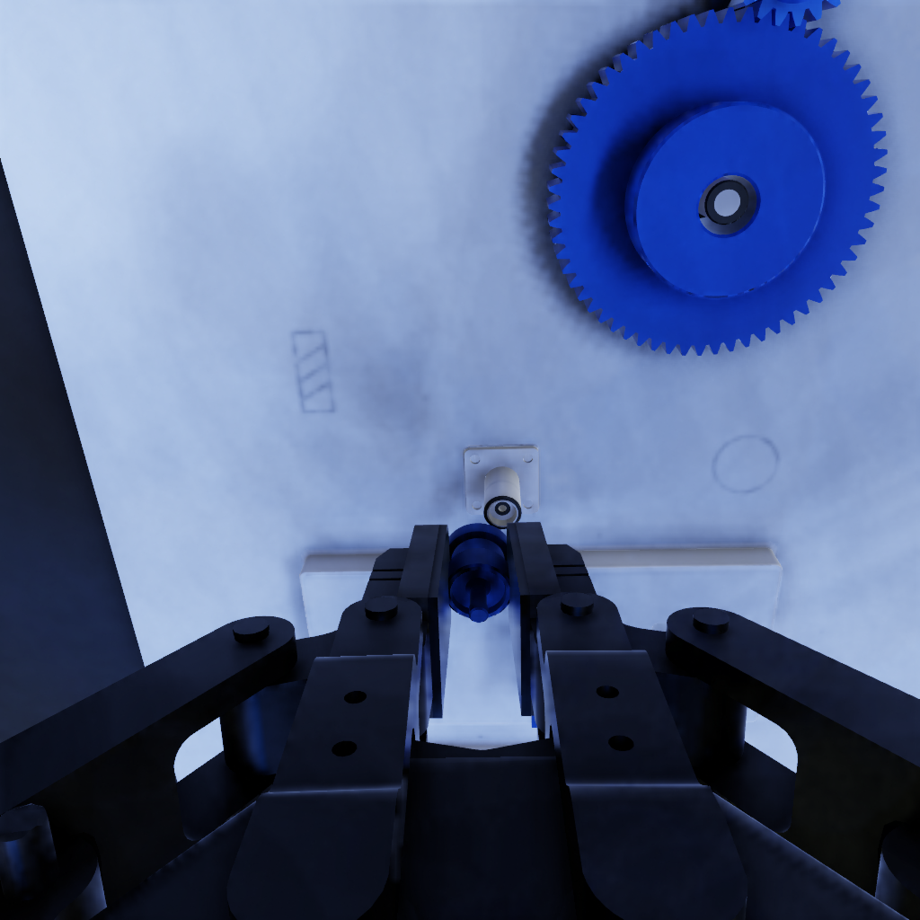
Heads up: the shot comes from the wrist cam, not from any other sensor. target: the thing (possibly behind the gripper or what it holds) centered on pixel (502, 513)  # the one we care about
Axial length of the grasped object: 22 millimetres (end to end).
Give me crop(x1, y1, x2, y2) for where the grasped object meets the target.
crop(380, 420, 560, 600)
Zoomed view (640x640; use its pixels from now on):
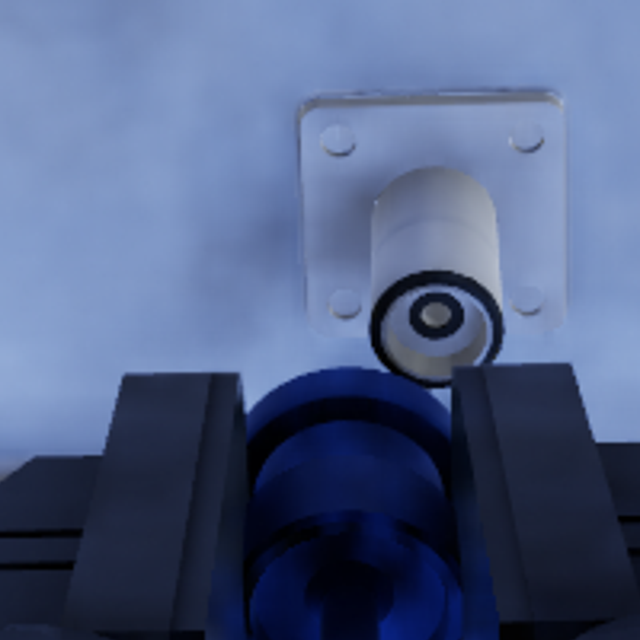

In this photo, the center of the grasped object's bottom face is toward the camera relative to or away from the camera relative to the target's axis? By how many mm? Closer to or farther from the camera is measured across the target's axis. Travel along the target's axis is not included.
away, 6.2 mm

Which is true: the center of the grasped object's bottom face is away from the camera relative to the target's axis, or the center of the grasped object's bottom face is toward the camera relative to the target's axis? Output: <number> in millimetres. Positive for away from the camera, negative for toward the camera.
6.2

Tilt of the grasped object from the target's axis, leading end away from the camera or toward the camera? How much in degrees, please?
toward, 1 degree

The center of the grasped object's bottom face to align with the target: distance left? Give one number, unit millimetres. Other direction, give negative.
-5.4

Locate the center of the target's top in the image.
(436, 333)

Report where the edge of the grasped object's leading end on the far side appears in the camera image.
(349, 563)

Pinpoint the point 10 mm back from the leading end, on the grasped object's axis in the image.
(349, 560)

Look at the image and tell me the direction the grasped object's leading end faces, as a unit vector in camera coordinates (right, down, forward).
[0.02, -0.45, 0.89]

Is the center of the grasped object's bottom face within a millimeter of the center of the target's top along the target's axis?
no

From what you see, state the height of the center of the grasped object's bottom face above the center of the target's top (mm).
5.5 mm

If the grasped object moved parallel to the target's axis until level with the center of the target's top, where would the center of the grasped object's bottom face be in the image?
(350, 417)

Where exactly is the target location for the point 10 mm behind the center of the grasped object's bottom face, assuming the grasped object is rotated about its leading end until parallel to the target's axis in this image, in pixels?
(345, 557)
